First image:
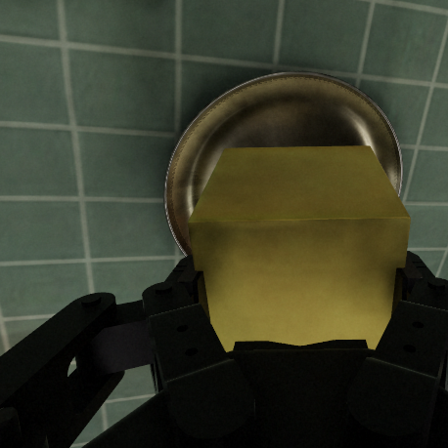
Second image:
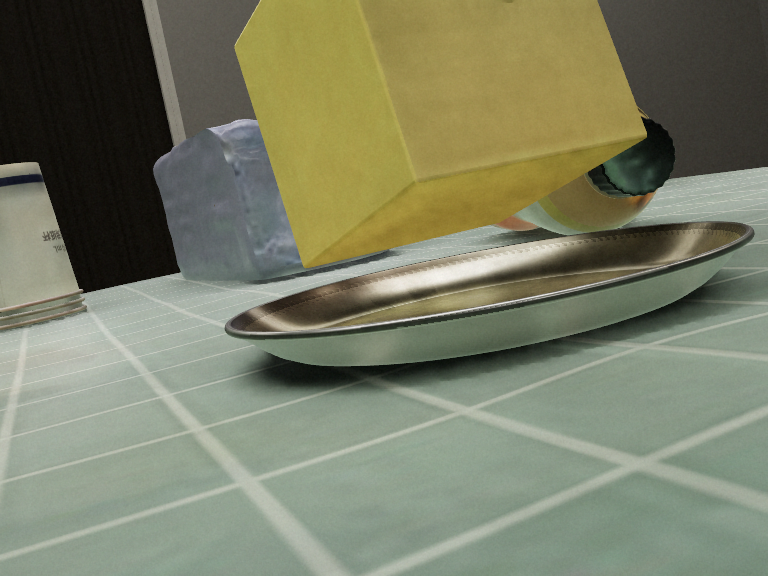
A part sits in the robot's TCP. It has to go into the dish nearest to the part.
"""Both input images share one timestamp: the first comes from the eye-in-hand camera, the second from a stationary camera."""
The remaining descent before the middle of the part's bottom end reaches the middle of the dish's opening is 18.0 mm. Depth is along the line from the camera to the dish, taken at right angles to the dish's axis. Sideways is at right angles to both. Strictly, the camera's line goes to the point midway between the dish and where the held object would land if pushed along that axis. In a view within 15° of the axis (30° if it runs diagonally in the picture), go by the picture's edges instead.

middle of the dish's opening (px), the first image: (291, 196)
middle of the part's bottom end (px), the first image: (297, 210)
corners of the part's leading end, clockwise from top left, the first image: (223, 146), (370, 144), (361, 264), (235, 266)
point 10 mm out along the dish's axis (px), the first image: (296, 204)
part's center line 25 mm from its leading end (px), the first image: (298, 236)
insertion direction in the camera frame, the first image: [-0.26, -0.39, 0.88]
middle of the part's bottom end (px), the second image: (466, 207)
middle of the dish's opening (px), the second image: (479, 273)
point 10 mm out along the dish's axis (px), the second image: (472, 236)
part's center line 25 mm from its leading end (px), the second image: (437, 121)
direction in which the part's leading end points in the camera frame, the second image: [0.31, 0.94, -0.12]
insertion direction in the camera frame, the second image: [0.19, 0.98, 0.11]
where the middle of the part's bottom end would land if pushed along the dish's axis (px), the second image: (478, 272)
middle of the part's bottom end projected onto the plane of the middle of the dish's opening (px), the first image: (289, 195)
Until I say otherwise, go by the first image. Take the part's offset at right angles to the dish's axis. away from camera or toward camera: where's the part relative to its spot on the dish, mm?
toward camera, 1.2 mm
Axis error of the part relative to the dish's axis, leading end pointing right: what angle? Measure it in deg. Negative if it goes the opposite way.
13
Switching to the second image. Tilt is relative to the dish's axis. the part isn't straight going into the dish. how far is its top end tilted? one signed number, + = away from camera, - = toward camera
+12°
